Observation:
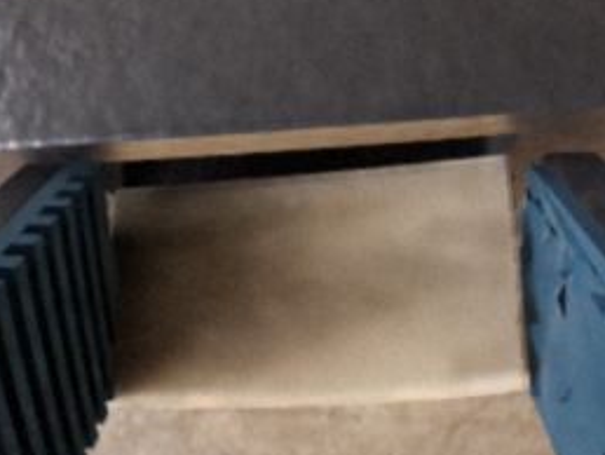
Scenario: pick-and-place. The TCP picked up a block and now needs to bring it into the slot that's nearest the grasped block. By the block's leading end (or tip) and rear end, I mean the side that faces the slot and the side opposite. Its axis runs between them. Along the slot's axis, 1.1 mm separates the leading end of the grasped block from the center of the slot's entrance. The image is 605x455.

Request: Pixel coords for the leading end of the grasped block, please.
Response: (314, 189)
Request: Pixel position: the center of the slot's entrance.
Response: (298, 173)
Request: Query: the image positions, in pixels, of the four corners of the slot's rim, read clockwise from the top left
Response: (73, 163), (520, 132), (492, 178), (122, 203)
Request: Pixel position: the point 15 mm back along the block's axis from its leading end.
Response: (320, 319)
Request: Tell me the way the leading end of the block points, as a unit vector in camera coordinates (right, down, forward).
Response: [-0.04, -0.92, 0.39]
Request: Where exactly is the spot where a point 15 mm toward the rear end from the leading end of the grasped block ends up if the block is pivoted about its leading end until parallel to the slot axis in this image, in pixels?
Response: (322, 319)
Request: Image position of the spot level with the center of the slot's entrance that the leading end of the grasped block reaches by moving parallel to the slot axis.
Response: (314, 179)
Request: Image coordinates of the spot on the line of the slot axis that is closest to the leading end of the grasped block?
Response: (299, 183)
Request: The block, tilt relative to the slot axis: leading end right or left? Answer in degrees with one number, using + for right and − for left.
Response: +1
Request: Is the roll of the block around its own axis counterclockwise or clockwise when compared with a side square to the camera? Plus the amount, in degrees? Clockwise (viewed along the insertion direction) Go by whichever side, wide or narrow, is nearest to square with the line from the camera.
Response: 10° counterclockwise
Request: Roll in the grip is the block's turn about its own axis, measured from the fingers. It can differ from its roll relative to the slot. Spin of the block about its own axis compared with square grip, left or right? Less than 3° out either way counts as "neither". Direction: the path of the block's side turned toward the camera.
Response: Left
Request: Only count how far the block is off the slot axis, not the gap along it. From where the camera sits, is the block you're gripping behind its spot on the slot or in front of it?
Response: Behind
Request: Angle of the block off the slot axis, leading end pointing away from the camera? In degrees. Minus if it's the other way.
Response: +1
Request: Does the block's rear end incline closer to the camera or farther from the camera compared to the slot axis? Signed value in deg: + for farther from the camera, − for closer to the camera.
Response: -1
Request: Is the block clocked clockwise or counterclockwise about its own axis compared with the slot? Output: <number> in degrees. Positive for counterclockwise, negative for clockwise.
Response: +7
